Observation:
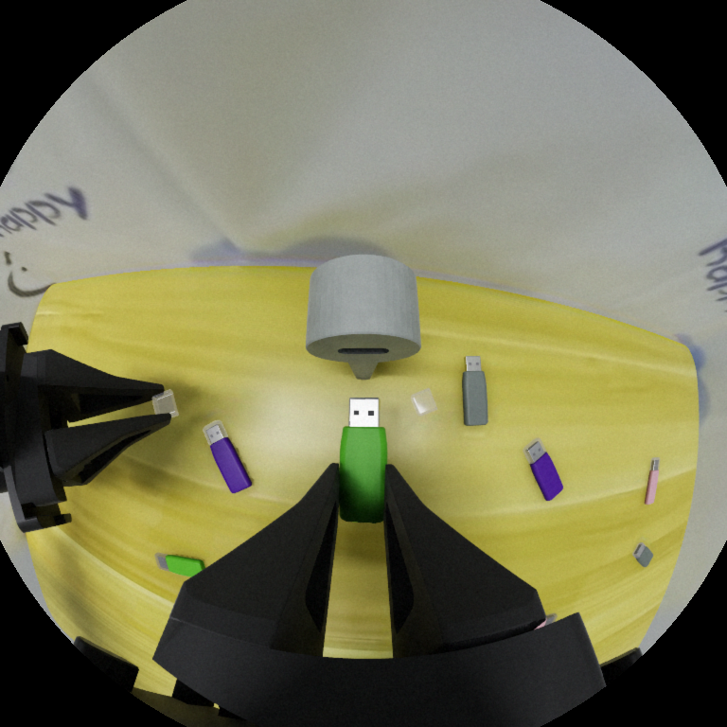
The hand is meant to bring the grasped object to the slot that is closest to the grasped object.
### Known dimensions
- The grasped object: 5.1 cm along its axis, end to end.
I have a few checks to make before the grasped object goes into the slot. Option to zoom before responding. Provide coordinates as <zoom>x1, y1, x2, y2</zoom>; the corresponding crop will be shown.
<zoom>280, 290, 530, 540</zoom>
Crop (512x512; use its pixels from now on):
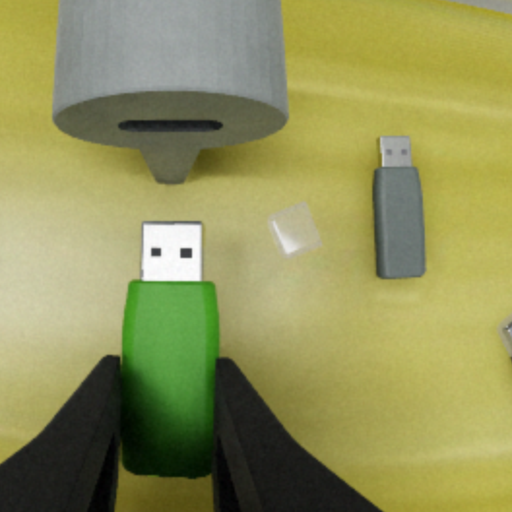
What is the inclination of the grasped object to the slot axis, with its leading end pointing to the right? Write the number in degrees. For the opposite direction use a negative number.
1
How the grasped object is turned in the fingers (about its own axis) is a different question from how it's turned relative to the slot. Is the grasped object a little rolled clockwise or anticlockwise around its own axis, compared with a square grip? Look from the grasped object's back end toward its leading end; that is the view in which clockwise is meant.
anticlockwise
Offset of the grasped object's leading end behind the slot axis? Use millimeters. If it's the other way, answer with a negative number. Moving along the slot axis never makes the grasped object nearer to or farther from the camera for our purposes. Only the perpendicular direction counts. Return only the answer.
-0.1
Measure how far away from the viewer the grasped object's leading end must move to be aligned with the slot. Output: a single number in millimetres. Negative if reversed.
0.1
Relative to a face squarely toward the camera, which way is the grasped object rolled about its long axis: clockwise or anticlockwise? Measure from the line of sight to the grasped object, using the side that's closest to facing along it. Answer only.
anticlockwise
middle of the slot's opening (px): (170, 126)
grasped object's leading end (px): (173, 221)
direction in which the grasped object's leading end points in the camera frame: [0.02, -0.98, 0.21]
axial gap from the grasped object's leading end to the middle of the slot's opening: 19.3 mm
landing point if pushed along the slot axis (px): (173, 125)
